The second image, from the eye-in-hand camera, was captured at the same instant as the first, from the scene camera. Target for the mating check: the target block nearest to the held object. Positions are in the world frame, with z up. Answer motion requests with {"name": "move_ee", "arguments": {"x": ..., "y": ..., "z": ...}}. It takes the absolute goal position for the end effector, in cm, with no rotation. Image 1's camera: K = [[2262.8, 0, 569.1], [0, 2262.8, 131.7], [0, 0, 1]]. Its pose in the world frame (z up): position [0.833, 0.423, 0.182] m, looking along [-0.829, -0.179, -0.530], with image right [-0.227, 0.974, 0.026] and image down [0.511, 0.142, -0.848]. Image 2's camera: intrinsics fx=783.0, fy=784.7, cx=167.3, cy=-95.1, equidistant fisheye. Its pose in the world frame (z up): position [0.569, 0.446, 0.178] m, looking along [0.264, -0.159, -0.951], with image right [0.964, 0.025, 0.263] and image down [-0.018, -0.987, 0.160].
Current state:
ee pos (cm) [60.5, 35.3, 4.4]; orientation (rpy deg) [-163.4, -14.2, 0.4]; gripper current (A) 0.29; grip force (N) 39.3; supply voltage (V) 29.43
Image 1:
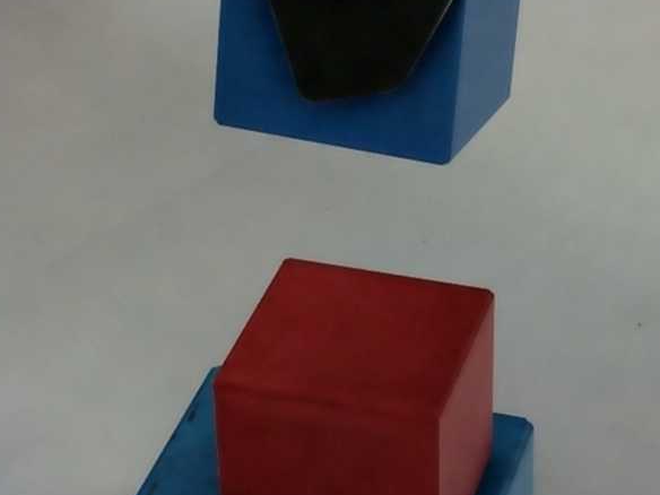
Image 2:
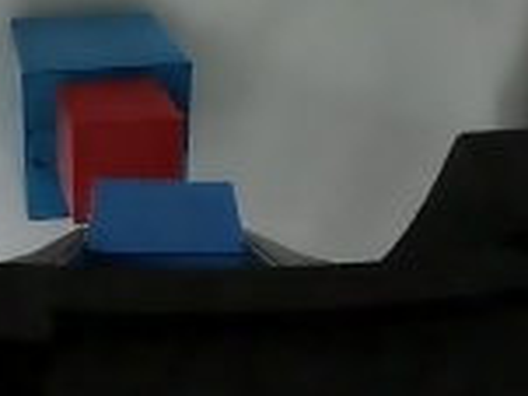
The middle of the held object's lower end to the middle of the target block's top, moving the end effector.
{"name": "move_ee", "arguments": {"x": 60.5, "y": 35.1, "z": 1.0}}
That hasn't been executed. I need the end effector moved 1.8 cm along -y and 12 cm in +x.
{"name": "move_ee", "arguments": {"x": 72.5, "y": 33.5, "z": 4.4}}
